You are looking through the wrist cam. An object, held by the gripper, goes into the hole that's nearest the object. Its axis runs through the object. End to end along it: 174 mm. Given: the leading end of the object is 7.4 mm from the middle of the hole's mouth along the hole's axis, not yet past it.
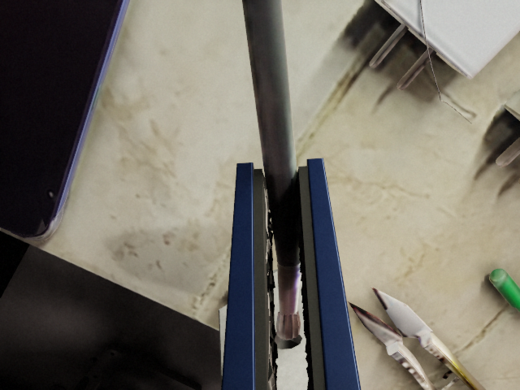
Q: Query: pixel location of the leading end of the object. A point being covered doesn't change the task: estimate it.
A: x=288, y=337
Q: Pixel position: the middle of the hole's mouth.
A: x=285, y=338
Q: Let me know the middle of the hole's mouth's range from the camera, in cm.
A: 18.0 cm
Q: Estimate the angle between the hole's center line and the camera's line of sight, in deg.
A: 18°
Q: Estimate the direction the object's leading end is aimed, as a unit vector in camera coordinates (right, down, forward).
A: [0.07, 0.70, 0.71]
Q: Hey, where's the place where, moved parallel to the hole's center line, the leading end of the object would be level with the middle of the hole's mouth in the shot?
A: x=289, y=344
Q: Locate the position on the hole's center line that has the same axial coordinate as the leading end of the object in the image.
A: x=284, y=332
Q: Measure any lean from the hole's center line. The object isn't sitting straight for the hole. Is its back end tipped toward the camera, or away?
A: Away
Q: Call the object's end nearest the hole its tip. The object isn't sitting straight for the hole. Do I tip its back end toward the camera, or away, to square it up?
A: Toward
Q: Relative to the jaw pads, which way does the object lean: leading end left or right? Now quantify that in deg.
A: left, 1°
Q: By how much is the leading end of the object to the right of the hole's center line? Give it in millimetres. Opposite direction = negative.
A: 1.2
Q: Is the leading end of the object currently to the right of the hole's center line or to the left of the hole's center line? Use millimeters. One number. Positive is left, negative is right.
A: -1.2
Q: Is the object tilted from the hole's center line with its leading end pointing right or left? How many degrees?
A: left, 2°
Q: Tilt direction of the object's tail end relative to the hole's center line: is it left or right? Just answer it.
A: right
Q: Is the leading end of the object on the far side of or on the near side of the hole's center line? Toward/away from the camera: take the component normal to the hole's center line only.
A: near side
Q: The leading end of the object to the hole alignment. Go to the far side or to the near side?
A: far side
